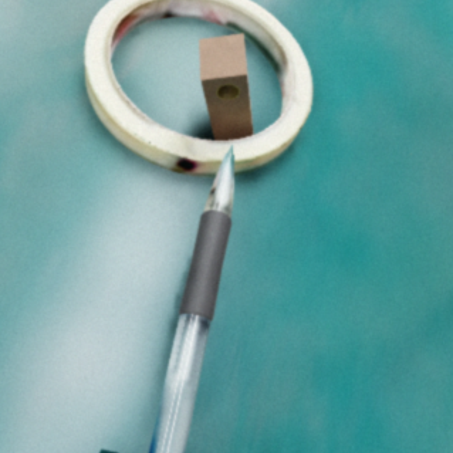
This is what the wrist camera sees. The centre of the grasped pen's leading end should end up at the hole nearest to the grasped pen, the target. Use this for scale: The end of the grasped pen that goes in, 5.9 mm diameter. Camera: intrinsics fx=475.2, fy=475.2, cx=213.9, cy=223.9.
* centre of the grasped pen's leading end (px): (232, 145)
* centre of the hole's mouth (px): (228, 92)
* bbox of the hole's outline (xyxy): [217, 84, 238, 99]
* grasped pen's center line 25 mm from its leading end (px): (217, 213)
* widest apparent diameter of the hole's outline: 22 px
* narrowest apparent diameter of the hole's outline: 14 px
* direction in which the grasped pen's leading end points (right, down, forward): [0.19, -0.89, 0.42]
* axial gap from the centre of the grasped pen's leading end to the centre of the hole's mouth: 23.8 mm
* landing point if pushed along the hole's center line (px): (228, 87)
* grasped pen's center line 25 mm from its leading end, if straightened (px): (236, 215)

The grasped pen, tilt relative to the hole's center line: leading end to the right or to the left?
right

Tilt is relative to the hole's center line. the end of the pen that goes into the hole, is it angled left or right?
right

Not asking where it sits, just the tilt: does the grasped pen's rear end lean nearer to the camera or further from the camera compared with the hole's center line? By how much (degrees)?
nearer, 1°

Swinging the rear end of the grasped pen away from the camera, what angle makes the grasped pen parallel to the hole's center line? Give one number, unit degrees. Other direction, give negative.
1

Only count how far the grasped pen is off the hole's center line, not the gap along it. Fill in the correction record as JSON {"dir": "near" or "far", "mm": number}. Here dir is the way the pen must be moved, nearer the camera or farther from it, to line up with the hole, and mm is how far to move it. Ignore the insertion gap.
{"dir": "far", "mm": 2.6}

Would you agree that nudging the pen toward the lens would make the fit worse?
Yes
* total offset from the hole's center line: 2.6 mm
